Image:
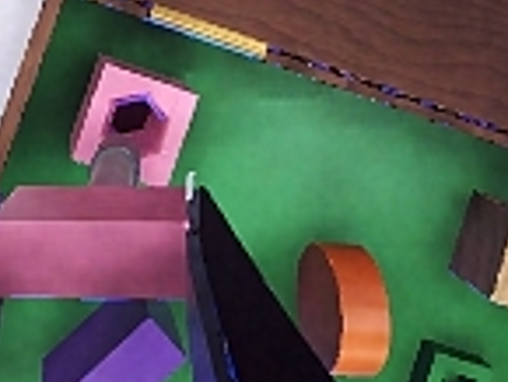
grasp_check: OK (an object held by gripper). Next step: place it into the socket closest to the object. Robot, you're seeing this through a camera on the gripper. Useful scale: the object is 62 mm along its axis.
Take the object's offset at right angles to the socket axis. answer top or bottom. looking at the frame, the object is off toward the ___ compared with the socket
bottom
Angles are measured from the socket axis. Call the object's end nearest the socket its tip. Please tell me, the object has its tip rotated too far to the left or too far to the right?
Too far to the right.
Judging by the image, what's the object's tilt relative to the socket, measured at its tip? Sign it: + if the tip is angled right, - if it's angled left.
9°
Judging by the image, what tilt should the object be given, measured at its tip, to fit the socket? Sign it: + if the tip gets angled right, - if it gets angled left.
-9°
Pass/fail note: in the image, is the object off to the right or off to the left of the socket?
Off to the left
